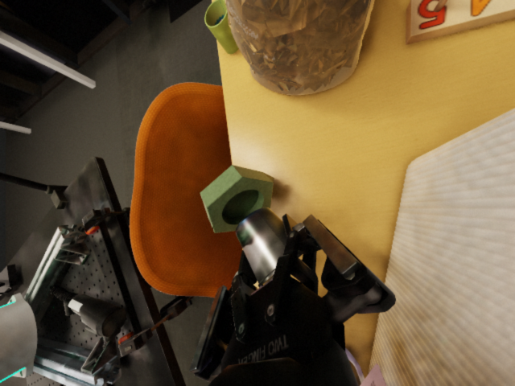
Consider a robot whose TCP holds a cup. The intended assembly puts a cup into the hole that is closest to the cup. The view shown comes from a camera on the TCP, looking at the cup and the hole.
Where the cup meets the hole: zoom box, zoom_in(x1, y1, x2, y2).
zoom_in(190, 160, 310, 280)
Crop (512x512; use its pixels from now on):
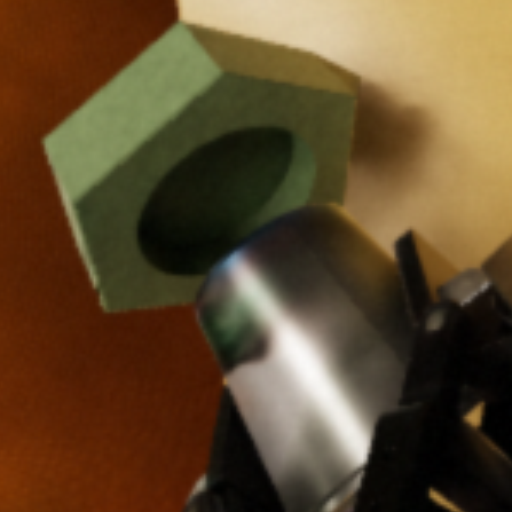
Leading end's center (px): (270, 260)
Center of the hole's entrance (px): (231, 206)
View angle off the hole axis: 52.7°
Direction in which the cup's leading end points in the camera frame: [-0.55, -0.68, 0.48]
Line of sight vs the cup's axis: 68.6°
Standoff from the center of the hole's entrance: 10.7 mm
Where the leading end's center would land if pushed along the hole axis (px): (253, 235)
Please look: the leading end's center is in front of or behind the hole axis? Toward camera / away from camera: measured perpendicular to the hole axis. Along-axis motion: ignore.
Behind
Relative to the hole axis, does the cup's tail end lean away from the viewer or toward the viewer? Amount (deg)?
Away, 10.1°
